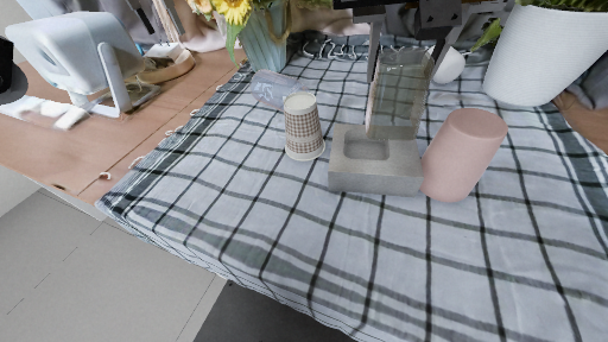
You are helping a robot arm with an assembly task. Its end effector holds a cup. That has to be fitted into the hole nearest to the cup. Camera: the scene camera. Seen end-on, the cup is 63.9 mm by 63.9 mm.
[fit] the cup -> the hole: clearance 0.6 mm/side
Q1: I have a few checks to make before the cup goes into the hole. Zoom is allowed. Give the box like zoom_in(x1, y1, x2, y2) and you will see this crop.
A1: zoom_in(320, 40, 470, 190)
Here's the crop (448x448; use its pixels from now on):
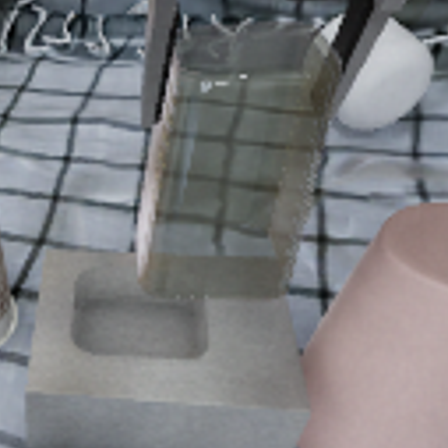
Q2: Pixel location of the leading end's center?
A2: x=207, y=259
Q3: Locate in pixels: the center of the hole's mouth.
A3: x=138, y=310
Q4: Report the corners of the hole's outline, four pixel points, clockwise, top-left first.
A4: x=76, y=266, x=202, y=270, x=211, y=361, x=69, y=352
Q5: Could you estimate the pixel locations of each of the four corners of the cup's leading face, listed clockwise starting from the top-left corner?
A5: x=134, y=223, x=268, y=223, x=294, y=301, x=139, y=298
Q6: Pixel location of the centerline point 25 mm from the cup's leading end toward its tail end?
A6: x=217, y=210
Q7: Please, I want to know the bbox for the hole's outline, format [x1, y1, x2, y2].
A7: [69, 266, 211, 361]
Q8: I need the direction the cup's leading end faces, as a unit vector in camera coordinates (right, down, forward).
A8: [0.09, 0.72, 0.69]
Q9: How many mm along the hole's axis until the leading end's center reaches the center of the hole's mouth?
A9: 29.1 mm
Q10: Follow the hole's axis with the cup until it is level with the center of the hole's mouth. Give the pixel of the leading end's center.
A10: x=195, y=306
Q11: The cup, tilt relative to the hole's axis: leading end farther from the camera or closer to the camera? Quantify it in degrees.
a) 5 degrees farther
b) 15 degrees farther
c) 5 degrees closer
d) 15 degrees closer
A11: c
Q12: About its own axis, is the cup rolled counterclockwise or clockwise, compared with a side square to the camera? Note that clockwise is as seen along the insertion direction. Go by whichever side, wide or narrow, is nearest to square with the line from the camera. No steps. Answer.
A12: Counterclockwise
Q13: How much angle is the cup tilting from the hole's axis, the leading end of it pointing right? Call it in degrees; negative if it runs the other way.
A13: 2
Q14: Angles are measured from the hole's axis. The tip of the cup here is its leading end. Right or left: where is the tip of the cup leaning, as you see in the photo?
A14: right
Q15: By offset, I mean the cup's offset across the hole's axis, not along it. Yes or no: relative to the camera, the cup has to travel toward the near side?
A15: Yes
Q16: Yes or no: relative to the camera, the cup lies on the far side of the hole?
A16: Yes
